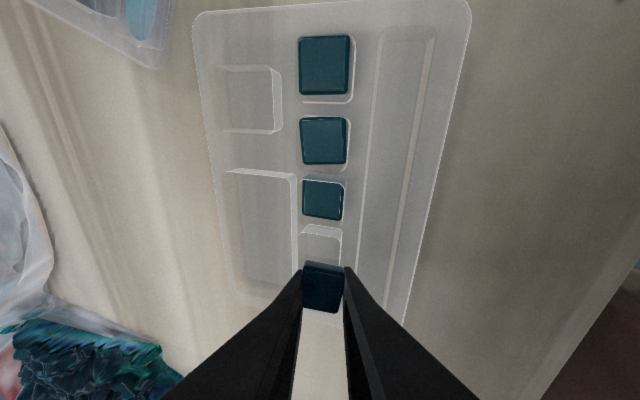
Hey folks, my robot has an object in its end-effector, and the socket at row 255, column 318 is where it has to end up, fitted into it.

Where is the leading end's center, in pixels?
[320, 281]

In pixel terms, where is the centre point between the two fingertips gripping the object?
[323, 277]

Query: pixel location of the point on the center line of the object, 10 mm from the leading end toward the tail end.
[320, 291]

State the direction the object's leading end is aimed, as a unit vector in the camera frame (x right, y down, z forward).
[0.01, -0.14, 0.99]

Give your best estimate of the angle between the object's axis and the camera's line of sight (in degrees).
27.5°

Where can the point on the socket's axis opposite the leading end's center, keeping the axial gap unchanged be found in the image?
[314, 263]

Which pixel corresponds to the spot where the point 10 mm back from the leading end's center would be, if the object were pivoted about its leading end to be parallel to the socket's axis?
[315, 295]

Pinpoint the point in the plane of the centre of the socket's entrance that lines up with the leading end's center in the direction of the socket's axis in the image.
[324, 271]

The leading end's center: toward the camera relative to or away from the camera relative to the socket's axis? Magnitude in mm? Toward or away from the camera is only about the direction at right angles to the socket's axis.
Away, 8.1 mm

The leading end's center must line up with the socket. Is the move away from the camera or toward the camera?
Toward

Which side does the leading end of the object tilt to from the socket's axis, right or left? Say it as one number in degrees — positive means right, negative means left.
-8.6

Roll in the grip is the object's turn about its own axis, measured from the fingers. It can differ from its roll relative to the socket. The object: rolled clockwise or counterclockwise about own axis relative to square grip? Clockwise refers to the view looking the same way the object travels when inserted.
Clockwise

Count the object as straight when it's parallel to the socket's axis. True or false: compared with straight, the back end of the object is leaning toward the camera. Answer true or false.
true

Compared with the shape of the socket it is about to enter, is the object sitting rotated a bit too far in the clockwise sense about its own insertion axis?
Yes

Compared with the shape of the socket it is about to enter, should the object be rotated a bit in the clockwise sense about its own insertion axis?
No

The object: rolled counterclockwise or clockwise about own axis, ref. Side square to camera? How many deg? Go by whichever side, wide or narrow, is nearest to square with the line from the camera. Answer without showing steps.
Clockwise, 11.2°
